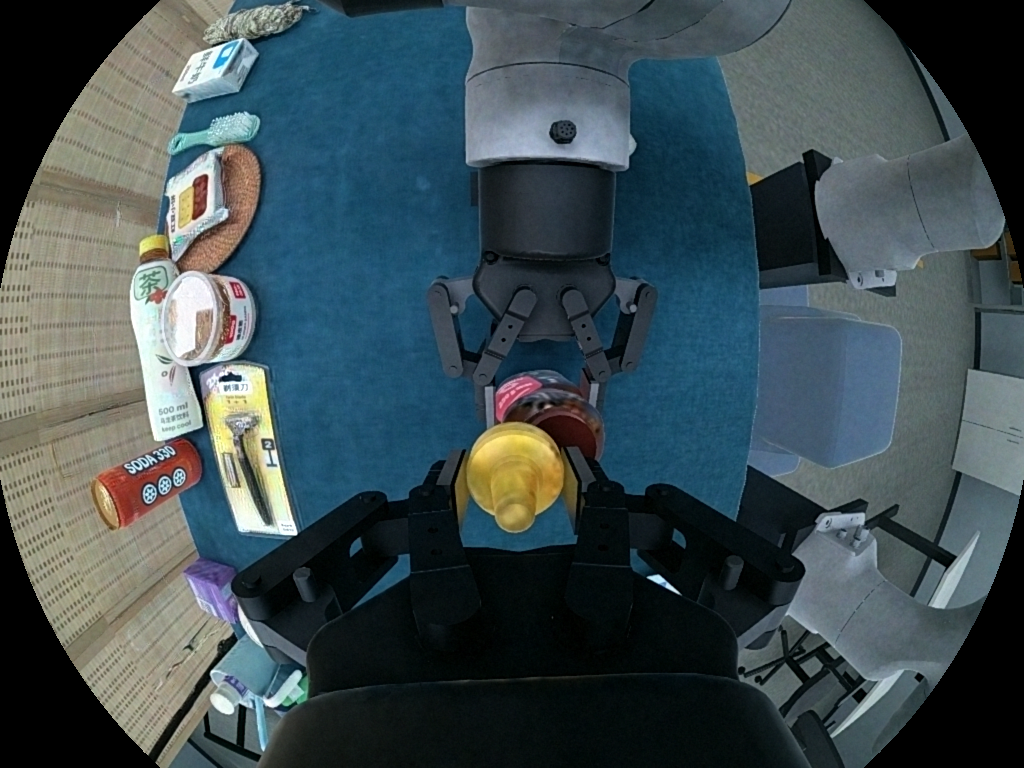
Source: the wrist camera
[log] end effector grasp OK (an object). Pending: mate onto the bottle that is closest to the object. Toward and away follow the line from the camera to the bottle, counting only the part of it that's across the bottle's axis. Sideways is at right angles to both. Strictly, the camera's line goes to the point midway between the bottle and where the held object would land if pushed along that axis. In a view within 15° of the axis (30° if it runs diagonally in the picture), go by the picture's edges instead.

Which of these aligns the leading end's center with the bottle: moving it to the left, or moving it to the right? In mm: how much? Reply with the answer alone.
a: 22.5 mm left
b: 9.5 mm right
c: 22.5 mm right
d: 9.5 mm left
c

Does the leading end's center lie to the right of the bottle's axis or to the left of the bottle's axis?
left

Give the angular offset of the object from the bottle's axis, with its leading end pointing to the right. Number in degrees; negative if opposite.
3

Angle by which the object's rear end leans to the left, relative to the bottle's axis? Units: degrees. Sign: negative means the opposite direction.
3

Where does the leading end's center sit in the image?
(514, 465)

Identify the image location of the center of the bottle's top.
(560, 451)

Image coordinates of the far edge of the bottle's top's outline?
(571, 482)

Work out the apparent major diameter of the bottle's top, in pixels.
74

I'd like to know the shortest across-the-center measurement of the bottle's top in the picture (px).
67

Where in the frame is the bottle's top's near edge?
(548, 417)

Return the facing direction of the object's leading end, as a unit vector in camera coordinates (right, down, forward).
[0.00, -0.14, 0.99]

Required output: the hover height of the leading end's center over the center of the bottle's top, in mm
12.5

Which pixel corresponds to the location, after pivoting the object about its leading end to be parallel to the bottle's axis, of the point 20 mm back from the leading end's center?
(518, 483)

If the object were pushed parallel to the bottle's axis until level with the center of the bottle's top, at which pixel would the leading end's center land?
(513, 456)
